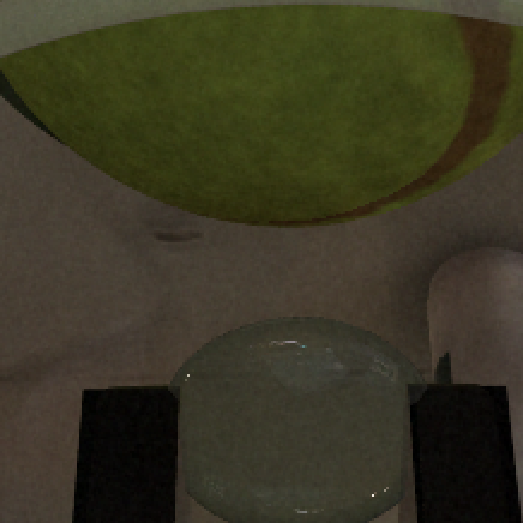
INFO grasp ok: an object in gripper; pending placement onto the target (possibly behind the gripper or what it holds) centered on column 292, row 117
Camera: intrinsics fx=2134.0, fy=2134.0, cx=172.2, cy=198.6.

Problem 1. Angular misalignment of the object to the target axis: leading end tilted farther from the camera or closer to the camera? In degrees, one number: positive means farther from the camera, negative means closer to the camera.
+6

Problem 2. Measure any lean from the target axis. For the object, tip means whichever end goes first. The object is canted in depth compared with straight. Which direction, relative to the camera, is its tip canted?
Away from the camera

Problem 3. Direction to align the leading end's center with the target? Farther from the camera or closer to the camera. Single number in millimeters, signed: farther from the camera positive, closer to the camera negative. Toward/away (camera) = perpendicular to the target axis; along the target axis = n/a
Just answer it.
-1.5

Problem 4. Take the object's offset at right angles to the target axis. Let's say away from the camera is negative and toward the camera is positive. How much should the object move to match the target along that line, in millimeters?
+1.5 mm

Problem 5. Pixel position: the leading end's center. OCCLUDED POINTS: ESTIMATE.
[297, 401]

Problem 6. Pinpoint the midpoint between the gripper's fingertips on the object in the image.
[297, 471]

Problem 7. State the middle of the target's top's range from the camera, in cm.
18.3 cm

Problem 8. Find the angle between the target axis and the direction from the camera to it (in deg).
42 degrees

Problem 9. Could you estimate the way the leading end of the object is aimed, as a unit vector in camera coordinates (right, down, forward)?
[0.03, -0.63, 0.78]

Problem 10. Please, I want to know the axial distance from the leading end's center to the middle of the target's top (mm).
30.4 mm

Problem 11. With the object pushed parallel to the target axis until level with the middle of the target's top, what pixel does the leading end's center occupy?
[289, 130]

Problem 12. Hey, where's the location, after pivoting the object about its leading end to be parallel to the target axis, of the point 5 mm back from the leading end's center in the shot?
[298, 453]
